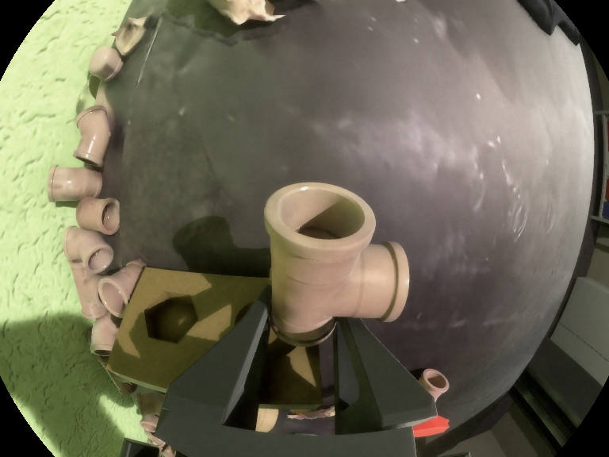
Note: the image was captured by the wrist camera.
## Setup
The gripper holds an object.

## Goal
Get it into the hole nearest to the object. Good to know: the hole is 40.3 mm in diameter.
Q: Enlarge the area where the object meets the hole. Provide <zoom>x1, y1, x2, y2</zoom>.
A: <zoom>220, 130, 480, 390</zoom>
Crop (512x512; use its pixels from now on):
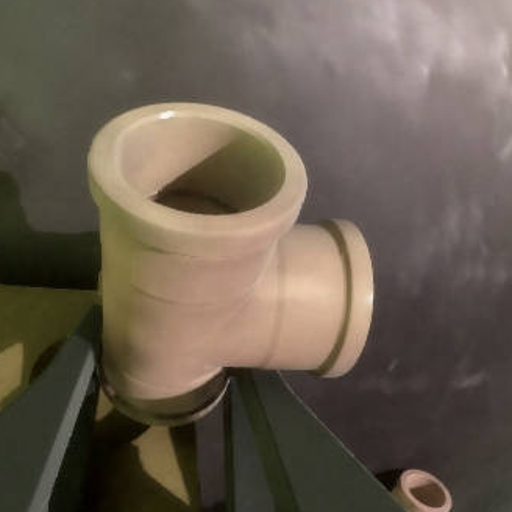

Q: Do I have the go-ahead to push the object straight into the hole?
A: No. Move the object 18.5 mm left. Then push it straight in.
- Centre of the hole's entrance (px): (95, 386)
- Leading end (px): (163, 366)
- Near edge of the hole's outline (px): (90, 450)
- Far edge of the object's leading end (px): (162, 313)
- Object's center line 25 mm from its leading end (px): (172, 314)
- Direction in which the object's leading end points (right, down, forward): [-0.09, 0.76, 0.64]
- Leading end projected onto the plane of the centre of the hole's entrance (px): (158, 392)
